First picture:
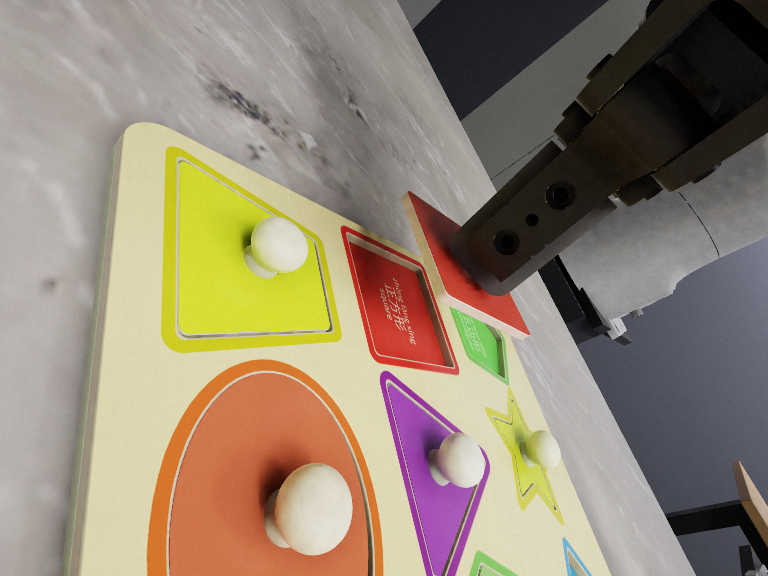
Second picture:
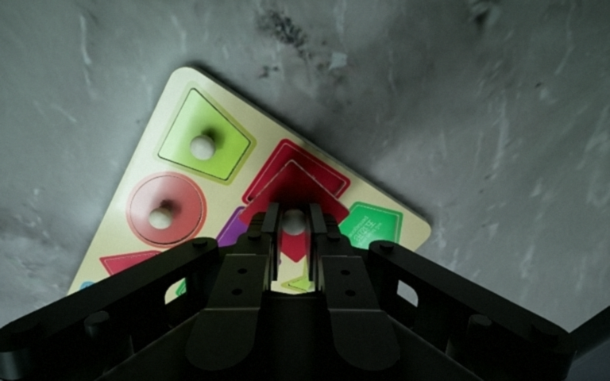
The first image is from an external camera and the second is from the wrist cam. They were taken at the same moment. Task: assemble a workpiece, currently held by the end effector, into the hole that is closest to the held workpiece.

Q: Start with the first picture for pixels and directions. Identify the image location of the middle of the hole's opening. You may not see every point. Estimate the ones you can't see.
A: [403, 302]
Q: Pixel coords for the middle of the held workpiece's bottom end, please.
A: [461, 268]
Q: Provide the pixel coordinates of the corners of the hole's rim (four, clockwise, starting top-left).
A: [346, 231], [421, 267], [455, 368], [376, 354]
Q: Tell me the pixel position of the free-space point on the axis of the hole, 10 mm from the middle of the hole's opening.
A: [425, 288]
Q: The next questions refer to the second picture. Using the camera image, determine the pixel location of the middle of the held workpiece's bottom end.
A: [294, 212]
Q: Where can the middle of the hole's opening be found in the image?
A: [295, 191]
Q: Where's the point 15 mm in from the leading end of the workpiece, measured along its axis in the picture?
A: [294, 226]
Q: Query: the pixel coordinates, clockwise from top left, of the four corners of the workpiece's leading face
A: [291, 158], [350, 210], [296, 260], [237, 215]
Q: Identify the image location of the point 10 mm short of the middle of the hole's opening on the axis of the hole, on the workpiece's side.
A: [295, 199]
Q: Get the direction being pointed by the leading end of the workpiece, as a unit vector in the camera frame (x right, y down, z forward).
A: [-0.03, -0.36, 0.93]
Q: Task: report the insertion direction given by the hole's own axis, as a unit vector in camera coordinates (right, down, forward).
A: [-0.02, -0.46, 0.89]
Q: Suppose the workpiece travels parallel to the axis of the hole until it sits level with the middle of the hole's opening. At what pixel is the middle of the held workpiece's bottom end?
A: [294, 191]
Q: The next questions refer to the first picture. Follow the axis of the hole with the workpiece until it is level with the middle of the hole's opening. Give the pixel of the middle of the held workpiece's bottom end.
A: [402, 304]
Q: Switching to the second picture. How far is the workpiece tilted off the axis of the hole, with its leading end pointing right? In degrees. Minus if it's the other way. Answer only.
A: -0.2
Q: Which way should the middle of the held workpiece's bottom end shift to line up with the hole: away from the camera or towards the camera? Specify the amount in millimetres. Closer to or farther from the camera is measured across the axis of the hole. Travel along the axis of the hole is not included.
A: 0 mm
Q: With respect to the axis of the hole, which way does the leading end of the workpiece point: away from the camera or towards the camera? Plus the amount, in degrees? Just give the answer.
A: Away, 6.4 deg
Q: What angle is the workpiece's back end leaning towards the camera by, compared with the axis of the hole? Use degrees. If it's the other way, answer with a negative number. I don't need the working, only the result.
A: 6.4
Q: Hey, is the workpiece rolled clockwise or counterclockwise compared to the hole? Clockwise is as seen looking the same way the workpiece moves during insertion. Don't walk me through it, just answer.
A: Clockwise
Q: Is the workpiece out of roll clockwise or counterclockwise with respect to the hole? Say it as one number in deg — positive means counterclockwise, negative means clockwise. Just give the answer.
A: -8.5
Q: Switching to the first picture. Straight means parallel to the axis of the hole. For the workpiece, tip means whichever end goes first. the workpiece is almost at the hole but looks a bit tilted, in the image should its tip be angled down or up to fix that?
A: its tip should be angled up.
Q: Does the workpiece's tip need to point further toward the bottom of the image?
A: No
